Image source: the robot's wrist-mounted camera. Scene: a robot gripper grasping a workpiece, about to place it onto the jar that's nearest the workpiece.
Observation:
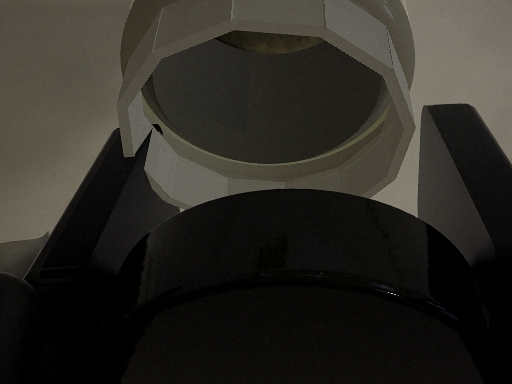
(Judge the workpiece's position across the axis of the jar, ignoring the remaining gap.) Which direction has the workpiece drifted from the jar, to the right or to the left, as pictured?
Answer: It has drifted to the right.
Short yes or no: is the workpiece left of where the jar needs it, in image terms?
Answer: No
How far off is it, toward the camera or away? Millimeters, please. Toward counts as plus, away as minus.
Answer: -11.2 mm
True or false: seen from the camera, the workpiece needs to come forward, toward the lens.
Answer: True
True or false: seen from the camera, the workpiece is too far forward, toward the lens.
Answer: False
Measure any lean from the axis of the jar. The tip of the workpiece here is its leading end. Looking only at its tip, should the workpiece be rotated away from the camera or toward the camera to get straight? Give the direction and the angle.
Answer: Toward the camera, 7.6°
